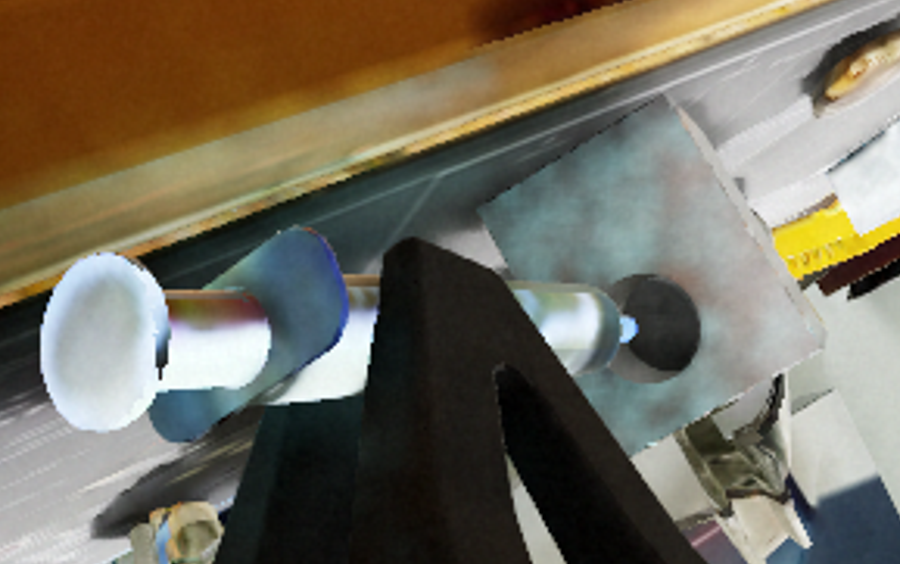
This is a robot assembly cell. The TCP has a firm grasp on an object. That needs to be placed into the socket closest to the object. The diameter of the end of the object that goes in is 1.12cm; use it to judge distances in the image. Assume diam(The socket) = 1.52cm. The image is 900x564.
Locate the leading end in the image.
(626, 327)
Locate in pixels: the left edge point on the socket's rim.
(591, 327)
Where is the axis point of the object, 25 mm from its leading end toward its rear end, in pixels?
(530, 330)
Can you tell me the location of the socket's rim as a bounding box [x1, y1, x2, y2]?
[592, 273, 701, 384]
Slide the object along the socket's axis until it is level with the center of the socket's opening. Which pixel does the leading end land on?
(633, 326)
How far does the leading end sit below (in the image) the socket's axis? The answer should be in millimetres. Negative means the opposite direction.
0
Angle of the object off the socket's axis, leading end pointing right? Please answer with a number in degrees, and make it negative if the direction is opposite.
16.5
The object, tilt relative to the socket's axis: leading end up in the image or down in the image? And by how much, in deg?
1.3 degrees down
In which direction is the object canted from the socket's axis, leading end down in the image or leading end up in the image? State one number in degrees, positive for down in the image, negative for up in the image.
1.3
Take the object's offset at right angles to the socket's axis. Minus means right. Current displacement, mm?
2 mm
